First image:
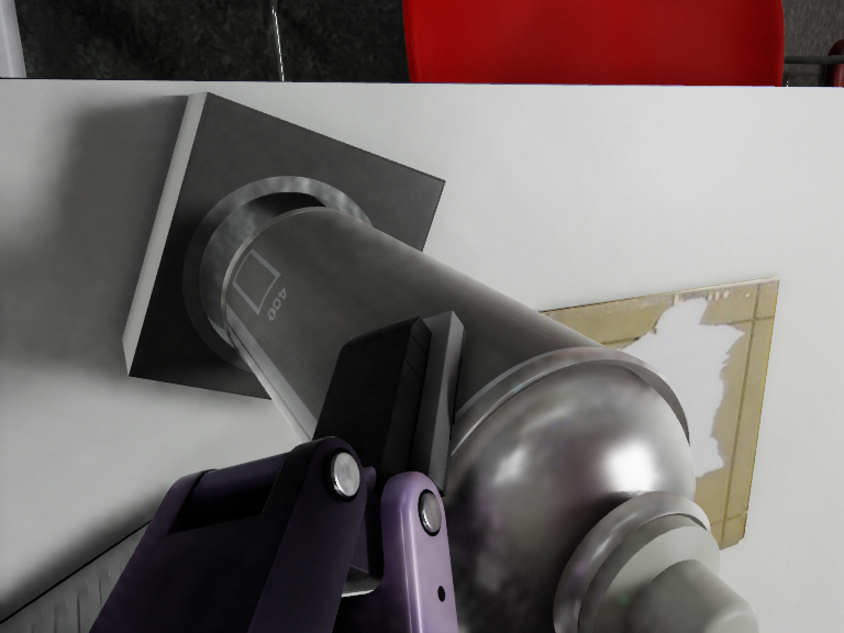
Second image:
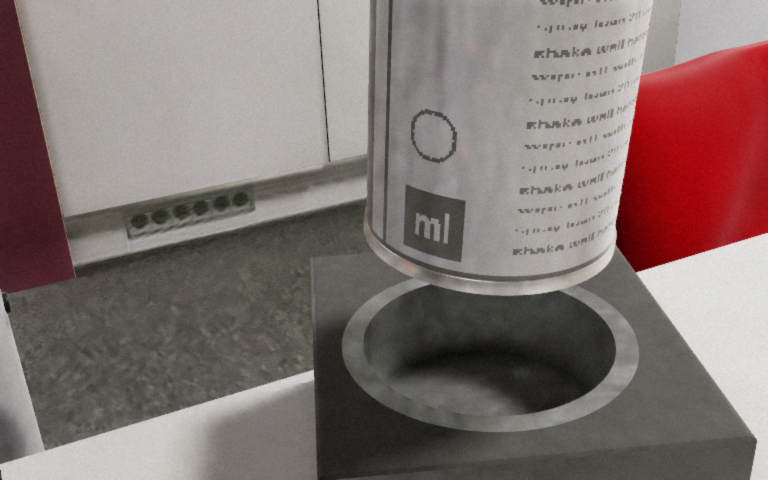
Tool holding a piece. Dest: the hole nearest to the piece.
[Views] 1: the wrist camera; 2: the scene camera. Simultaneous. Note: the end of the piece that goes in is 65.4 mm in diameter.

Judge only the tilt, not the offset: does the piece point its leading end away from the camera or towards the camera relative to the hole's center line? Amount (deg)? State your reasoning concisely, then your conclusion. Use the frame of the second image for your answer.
If it were straight, the piece would be seen about 64° from end-on
It's seen about 62° from end-on
Its back end leans 64 - 62 = 2° towards the camera, so its leading end points away from the camera
Final answer: 2° away
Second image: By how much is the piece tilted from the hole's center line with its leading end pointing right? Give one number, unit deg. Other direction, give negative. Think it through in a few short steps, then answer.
Leading end at (487, 229)
50 mm back along its center line: (504, 42)
If it were straight, that would be at (490, 40)
The difference has a component of 14.4 px right
At about 4.25 px/mm, that's 14.4 / 4.25 = 3.4 mm
Its back end leans asin(3.4 / 50) = 4° that way, so its leading end points left
Final answer: -4
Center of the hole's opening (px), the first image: (289, 279)
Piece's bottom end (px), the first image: (313, 297)
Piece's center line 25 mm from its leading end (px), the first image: (338, 319)
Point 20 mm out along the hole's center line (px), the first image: (303, 291)
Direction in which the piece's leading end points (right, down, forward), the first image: [-0.46, -0.31, 0.83]
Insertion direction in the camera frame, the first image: [-0.42, -0.26, 0.87]
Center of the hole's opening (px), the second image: (487, 338)
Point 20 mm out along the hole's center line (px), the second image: (488, 275)
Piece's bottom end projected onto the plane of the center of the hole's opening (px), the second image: (486, 336)
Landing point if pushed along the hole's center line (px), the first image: (289, 277)
